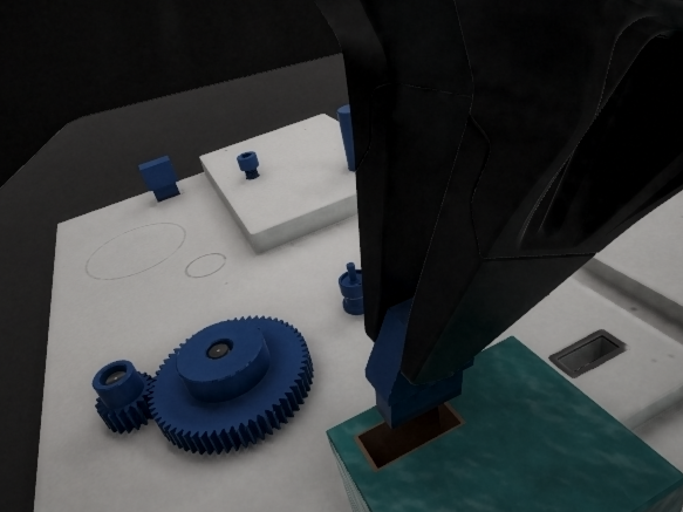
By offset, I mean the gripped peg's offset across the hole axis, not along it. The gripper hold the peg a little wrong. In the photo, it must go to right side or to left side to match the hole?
Left side
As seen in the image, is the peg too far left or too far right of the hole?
Too far right
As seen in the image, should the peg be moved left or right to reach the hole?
Left
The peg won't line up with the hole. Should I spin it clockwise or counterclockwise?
Spin it 3° clockwise.
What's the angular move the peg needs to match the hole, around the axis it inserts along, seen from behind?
3 degrees clockwise
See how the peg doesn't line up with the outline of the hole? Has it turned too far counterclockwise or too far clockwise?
counterclockwise
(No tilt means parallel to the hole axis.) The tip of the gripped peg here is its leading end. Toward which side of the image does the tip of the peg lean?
Left
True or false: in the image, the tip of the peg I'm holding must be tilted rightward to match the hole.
True
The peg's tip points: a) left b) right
a
